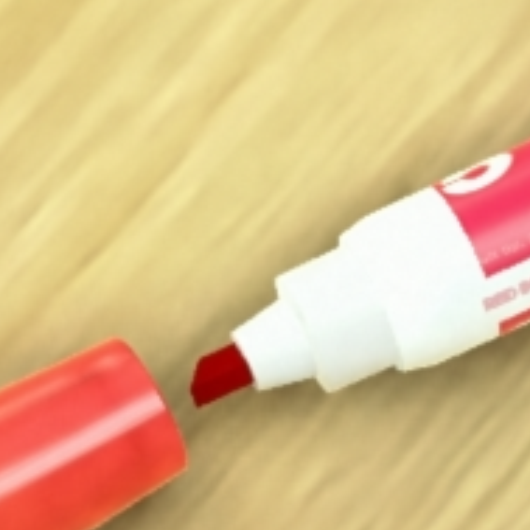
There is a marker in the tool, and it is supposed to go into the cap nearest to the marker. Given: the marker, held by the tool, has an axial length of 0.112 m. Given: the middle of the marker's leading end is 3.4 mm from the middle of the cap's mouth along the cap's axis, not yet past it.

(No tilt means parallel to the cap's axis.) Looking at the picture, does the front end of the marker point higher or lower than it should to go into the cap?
higher

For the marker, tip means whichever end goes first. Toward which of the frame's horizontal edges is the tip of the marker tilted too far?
Toward the top edge

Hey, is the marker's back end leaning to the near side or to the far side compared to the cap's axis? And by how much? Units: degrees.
3 degrees to the near side

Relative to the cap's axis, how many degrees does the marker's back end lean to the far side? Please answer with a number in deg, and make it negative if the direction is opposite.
-3

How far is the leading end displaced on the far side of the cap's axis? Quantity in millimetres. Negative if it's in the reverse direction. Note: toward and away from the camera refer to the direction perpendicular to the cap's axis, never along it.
-2.7

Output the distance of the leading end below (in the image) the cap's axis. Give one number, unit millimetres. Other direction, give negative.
0.9
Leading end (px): (188, 393)
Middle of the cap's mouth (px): (151, 402)
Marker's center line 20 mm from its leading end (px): (369, 310)
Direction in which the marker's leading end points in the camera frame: [-0.90, 0.41, -0.17]
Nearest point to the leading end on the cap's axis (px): (180, 387)
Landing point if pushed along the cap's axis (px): (159, 409)
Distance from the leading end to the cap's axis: 2.9 mm
